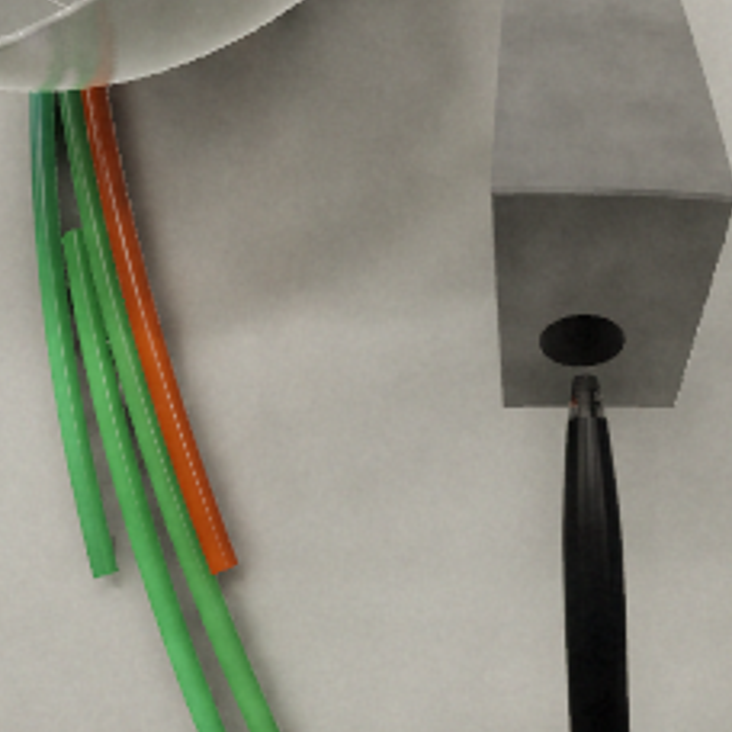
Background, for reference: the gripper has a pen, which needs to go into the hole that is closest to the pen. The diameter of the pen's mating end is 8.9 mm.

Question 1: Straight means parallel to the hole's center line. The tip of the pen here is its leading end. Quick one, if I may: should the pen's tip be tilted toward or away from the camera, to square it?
Away
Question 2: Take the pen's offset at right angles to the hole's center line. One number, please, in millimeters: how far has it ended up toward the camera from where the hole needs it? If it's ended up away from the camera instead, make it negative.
-4.0 mm
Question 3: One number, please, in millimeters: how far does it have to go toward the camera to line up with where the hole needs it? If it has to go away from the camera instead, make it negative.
+4.0 mm
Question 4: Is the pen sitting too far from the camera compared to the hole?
Yes
